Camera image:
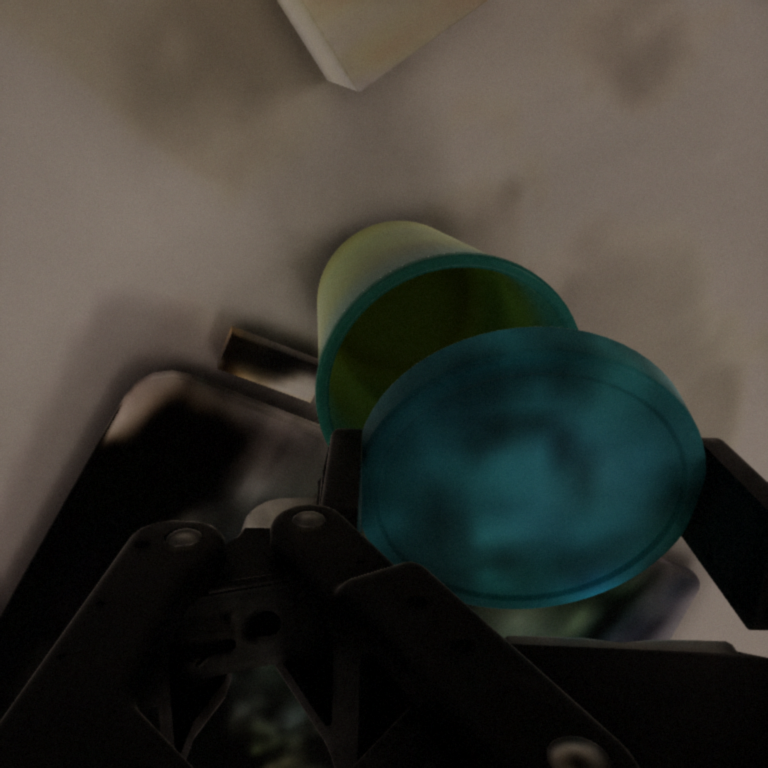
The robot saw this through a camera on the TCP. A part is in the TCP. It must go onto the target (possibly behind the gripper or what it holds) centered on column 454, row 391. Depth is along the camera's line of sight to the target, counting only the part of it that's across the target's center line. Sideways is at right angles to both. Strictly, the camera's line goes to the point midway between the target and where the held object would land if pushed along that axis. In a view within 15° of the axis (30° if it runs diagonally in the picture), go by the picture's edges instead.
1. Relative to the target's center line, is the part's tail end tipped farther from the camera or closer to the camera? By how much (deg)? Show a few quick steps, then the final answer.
Leading end at (521,468)
10 mm back along its center line: (528,500)
If it were straight, that would be at (538,492)
The difference has a component of 2.3 px farther from the camera
At about 3.88 px/mm, that's 2.3 / 3.88 = 0.6 mm
Its tail end leans asin(0.6 / 10) = 3° that way, so its leading end points closer to the camera
=> 3 degrees farther

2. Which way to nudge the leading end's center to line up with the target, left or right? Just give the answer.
left

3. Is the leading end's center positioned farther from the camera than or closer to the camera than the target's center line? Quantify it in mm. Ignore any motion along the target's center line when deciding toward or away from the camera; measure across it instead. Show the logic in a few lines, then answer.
Leading end at (521,468), target at (454,391)
Gap along the axis ≈ 24.0 mm
Pushed straight on, it lands at (488,418)
Its miss has a component of 41.8 px farther from the camera
Scale that way ≈ 3.55 px/mm
Offset = 41.8 / 3.55 = 11.8 mm
=> 11.8 mm farther

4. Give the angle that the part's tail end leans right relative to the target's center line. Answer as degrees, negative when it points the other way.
-15
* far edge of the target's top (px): (517,485)
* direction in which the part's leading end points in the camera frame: [0.01, -0.57, 0.82]
